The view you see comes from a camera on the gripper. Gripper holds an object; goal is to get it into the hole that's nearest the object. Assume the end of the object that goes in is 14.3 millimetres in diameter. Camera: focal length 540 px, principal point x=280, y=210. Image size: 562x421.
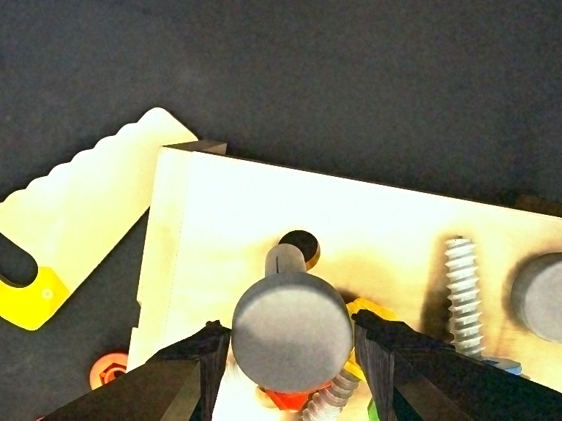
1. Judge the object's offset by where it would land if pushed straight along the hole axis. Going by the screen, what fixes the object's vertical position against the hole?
Bring it higher
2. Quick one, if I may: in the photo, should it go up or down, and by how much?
Up, 2 mm
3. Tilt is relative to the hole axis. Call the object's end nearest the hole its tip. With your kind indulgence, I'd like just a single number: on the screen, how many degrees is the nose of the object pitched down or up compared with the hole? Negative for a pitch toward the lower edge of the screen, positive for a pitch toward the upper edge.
+8°
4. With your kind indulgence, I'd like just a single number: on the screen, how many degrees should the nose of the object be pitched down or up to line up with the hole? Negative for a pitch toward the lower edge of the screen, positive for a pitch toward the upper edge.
-8°
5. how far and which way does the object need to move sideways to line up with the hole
5 mm right
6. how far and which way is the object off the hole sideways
5 mm left
